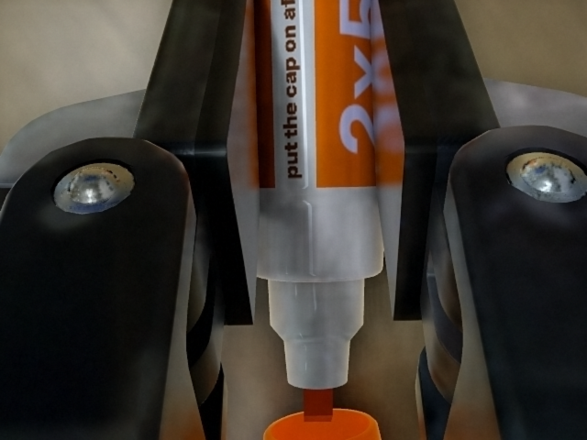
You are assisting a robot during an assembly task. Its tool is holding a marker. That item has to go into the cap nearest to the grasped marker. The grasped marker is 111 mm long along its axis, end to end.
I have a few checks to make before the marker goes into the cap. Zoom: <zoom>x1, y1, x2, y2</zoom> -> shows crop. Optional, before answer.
<zoom>180, 130, 490, 440</zoom>
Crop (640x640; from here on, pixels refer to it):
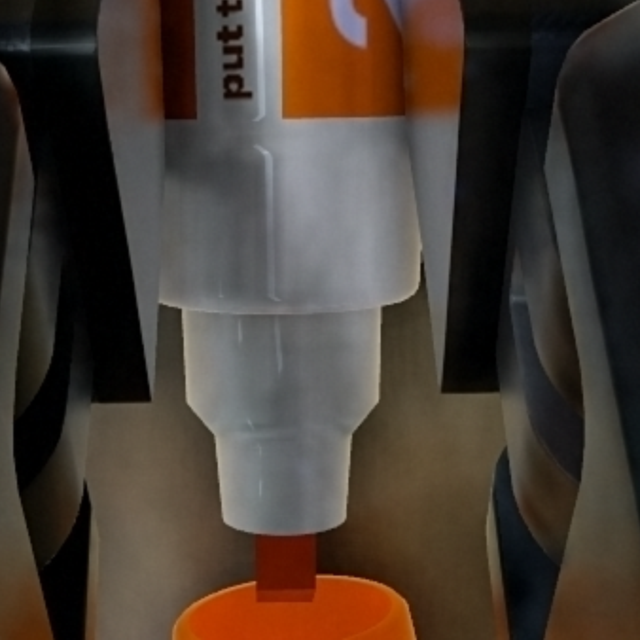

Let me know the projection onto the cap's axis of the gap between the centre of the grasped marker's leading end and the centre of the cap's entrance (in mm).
2 mm

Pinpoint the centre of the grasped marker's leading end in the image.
(285, 611)

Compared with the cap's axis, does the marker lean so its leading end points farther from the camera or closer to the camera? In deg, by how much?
farther, 1.1 degrees

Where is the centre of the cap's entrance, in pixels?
(290, 612)

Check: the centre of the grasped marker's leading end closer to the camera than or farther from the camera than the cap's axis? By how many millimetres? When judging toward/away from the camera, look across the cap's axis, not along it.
closer, 5 mm

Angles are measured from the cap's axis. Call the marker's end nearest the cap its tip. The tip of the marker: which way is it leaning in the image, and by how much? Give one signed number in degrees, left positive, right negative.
5.0°

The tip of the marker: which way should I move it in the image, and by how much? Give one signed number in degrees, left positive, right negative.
-5.0°

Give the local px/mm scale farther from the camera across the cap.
5.4

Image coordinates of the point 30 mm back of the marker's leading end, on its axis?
(278, 107)
